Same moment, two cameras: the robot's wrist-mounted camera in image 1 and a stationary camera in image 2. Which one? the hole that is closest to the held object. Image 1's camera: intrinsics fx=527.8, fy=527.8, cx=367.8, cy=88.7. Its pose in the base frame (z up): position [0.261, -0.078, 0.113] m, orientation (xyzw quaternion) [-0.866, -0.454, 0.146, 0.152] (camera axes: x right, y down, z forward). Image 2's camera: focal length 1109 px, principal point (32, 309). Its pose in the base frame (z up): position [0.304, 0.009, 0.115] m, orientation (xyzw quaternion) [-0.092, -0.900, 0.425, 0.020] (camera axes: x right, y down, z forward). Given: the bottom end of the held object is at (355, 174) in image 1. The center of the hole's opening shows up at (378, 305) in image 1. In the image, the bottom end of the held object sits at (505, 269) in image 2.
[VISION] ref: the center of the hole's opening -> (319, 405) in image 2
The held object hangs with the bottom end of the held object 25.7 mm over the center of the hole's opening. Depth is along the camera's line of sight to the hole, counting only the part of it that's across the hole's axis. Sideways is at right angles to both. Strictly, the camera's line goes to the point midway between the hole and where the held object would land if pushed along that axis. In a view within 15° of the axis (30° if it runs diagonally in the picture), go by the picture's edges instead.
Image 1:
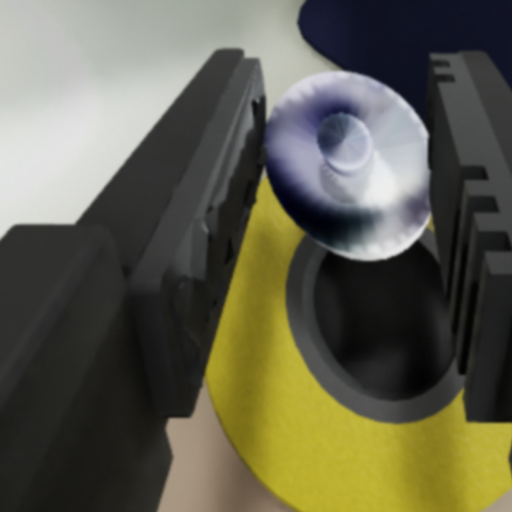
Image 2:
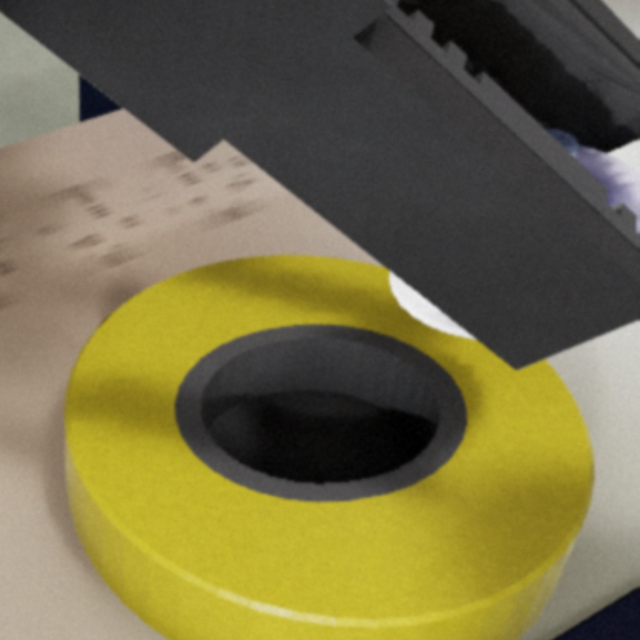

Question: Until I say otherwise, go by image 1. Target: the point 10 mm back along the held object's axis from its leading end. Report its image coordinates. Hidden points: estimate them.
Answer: (353, 161)
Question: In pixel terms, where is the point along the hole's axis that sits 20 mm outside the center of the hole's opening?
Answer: (365, 302)
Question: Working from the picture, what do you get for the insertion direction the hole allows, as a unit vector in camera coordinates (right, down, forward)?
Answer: [0.11, 0.40, 0.91]
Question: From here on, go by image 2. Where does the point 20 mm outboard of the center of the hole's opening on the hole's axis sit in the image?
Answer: (340, 282)
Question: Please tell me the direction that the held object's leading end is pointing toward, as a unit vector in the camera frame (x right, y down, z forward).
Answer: [0.16, 0.71, 0.68]
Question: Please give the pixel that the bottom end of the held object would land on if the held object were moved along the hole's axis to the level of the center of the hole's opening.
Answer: (457, 434)
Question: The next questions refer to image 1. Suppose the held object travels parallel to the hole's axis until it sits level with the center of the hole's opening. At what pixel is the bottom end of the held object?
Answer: (374, 208)
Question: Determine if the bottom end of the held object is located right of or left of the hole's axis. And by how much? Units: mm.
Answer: 0.8 mm left
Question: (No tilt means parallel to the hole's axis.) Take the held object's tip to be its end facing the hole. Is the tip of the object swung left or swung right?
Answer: It's swung left.
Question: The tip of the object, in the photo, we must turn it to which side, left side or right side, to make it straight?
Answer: right
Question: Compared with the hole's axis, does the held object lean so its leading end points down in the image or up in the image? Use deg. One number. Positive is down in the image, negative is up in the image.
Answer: -5
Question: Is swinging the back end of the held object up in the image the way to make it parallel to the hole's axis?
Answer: Yes
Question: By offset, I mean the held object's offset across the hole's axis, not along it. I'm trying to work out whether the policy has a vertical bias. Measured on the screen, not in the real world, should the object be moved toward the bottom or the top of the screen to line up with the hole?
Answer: Bottom
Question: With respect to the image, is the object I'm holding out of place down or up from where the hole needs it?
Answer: up
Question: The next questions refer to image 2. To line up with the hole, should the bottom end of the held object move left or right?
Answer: Left
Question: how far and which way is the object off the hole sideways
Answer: 16.8 mm right
